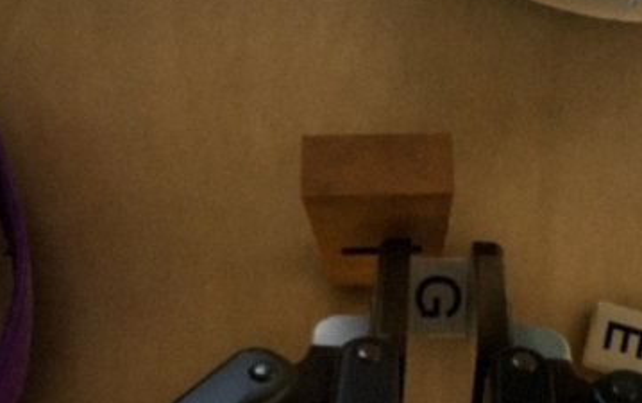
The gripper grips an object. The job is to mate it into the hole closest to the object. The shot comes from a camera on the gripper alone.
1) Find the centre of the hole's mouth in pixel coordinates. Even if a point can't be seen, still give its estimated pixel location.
(381, 250)
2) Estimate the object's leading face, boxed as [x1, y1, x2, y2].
[398, 256, 477, 259]
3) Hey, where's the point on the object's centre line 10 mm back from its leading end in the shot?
(436, 298)
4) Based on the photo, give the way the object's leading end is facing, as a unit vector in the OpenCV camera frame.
[0.03, -0.99, 0.10]
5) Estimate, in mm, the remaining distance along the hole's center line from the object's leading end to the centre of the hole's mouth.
3.0 mm
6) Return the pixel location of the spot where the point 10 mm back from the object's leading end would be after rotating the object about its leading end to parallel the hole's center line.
(439, 297)
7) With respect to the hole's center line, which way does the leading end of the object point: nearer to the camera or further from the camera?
Nearer
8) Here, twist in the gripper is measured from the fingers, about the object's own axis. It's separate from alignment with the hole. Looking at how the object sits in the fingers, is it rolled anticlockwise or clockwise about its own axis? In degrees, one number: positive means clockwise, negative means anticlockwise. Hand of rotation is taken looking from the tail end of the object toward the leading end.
9
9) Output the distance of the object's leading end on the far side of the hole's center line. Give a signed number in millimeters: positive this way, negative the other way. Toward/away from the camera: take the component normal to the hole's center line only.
-1.8
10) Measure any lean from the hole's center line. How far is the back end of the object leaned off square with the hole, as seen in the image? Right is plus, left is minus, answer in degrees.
-4°
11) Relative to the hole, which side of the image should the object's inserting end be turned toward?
Left
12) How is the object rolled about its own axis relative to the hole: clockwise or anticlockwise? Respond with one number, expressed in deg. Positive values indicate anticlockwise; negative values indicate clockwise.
-9
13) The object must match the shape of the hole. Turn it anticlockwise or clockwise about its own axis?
Anticlockwise
